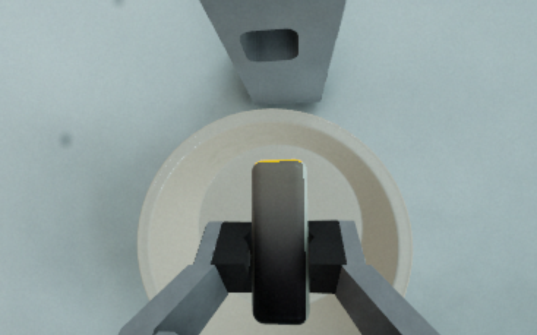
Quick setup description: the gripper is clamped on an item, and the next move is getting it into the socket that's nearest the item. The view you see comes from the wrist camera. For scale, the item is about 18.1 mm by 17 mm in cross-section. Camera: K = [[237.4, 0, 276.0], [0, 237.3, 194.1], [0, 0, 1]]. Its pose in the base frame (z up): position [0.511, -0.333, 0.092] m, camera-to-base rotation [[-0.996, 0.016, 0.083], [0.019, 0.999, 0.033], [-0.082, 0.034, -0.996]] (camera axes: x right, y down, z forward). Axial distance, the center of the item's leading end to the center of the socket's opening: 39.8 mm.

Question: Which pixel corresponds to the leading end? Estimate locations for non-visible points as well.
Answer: (279, 162)

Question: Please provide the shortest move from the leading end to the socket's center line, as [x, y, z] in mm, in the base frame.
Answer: [2.6, 0.0, -0.7]

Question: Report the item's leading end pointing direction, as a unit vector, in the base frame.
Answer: [0.00, -1.00, -0.10]

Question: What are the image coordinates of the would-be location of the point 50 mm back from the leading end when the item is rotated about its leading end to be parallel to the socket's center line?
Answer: (282, 304)

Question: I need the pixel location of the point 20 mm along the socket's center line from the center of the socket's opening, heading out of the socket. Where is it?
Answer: (271, 105)

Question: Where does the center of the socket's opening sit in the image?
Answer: (270, 47)

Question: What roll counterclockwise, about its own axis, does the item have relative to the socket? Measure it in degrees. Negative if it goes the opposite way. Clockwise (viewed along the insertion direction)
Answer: 0

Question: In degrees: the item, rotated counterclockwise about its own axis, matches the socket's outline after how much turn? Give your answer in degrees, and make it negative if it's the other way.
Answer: 0

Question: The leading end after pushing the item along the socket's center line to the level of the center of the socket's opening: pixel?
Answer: (277, 45)

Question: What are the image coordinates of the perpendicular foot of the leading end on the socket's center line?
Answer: (272, 163)

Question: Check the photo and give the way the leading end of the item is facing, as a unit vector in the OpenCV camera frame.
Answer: [-0.01, -1.00, 0.07]

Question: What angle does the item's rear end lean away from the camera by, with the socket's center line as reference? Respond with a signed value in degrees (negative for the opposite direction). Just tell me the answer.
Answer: -6

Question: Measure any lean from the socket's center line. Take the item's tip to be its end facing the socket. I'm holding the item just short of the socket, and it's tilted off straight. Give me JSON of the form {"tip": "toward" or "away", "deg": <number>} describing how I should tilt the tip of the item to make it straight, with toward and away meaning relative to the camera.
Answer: {"tip": "toward", "deg": 6}

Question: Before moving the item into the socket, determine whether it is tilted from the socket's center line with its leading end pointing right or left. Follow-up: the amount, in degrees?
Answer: 0°

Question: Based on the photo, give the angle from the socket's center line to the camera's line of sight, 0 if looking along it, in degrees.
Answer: 60°

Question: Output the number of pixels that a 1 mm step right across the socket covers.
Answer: 2.9

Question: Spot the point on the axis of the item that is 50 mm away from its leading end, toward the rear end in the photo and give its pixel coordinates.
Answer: (281, 311)

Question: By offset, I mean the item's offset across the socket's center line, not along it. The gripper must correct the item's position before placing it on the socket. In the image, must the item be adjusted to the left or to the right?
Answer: To the left

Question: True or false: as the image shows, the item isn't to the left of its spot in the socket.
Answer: True
